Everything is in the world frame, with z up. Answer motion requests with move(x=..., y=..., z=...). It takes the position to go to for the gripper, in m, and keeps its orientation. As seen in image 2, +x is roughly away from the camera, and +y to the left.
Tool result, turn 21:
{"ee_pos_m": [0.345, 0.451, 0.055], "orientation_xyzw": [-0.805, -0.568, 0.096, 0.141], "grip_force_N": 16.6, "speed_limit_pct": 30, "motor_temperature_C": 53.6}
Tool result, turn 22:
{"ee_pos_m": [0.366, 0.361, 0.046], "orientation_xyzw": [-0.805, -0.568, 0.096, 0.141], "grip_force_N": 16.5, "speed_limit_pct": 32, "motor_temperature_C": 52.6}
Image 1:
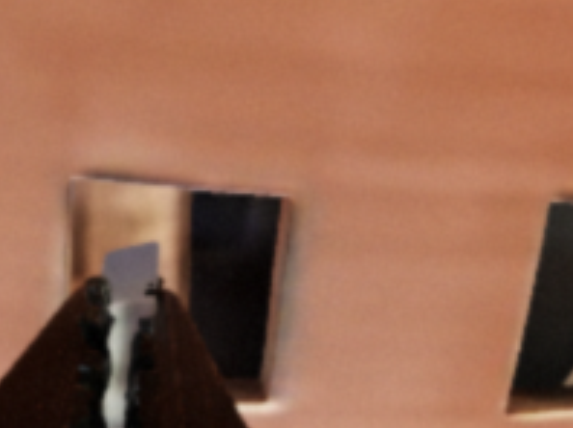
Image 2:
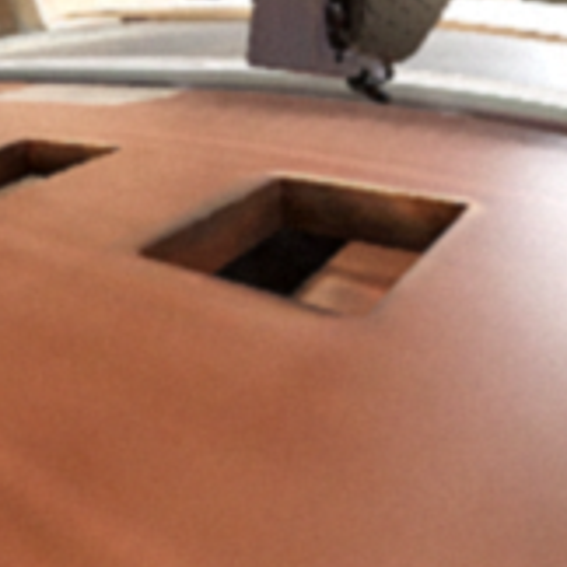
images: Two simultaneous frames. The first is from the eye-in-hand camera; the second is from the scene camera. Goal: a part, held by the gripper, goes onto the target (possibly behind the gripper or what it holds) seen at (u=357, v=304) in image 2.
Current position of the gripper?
[0.366, 0.361, 0.046]

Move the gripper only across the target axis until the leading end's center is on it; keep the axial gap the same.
move(x=0.373, y=0.358, z=0.046)
